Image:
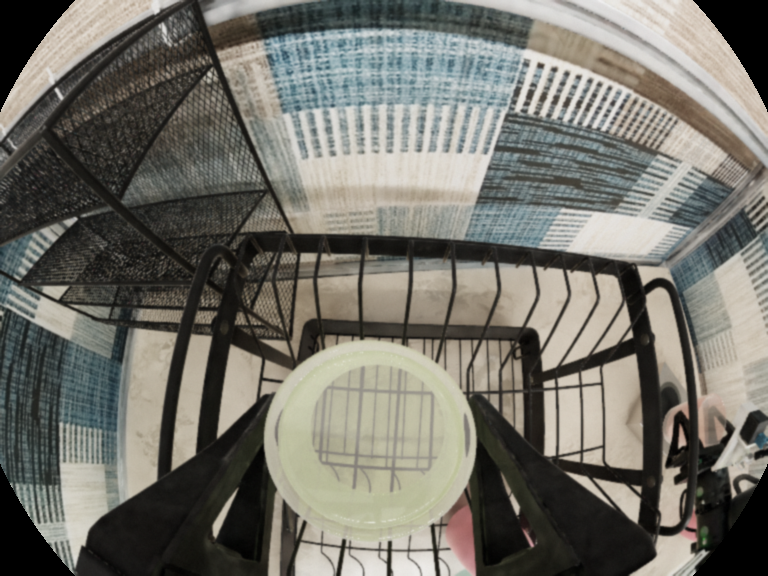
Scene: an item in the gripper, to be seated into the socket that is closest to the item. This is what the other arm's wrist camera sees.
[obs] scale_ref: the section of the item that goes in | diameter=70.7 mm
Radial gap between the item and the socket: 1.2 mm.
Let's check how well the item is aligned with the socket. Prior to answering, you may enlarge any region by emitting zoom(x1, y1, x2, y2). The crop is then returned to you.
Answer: zoom(590, 350, 740, 500)
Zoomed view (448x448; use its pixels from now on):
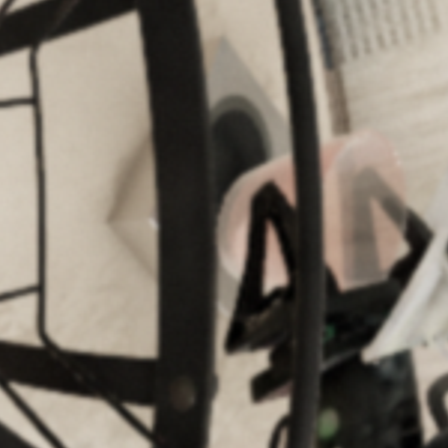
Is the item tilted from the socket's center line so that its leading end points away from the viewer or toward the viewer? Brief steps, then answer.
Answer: If it were straight, the item would be seen about 55° from end-on
It's seen about 44° from end-on
Its tail end leans 55 - 44 = 11° toward the viewer, so its leading end points away from the viewer
=> away
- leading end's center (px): (252, 224)
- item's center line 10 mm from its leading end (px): (263, 223)
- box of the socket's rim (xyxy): [201, 109, 266, 236]
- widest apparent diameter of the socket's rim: 127 px
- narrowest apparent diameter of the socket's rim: 66 px
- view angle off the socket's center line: 54°
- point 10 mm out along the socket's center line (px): (248, 169)
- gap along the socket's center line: 16.1 mm
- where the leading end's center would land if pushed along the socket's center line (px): (231, 226)
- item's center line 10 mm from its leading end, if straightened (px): (265, 222)
